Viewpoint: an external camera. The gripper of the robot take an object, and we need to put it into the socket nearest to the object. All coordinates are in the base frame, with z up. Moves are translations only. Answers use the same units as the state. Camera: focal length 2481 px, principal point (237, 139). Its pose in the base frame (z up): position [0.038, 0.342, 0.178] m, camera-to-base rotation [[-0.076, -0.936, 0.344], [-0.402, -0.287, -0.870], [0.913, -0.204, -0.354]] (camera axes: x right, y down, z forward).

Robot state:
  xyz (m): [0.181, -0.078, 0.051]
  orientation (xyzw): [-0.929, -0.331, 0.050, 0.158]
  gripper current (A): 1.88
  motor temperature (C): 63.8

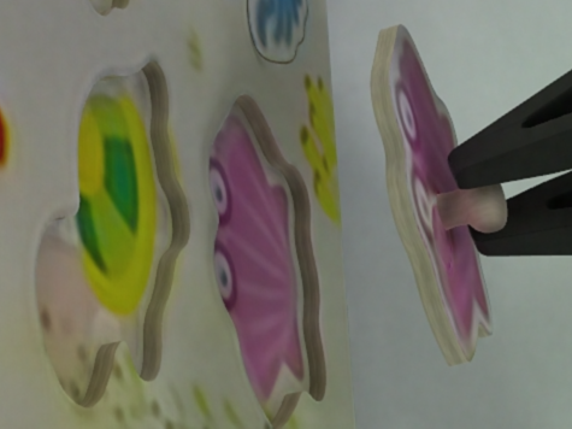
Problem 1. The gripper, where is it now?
[0.181, -0.078, 0.051]
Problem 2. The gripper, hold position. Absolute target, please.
[0.181, -0.078, 0.051]
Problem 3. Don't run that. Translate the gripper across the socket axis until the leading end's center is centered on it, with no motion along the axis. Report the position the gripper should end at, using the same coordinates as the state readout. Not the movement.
[0.178, -0.087, 0.051]
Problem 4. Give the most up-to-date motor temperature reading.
63.8 C
